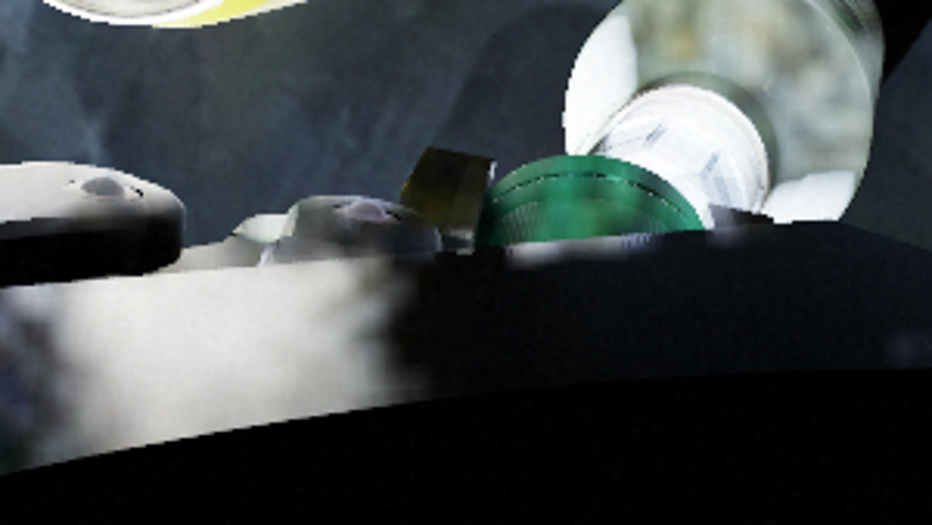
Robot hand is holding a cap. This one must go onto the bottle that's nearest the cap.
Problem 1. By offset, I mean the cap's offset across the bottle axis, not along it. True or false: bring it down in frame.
True

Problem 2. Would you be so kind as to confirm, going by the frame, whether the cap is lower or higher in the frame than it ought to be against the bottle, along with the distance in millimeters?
Higher, 0.8 mm

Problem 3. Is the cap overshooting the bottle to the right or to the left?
left

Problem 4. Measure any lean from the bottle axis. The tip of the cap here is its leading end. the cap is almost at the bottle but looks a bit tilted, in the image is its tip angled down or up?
its tip is angled up.

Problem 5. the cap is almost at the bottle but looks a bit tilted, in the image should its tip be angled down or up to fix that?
its tip should be angled down.

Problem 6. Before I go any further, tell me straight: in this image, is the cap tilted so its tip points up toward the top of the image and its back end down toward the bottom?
Yes

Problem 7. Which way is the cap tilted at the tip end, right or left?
Left
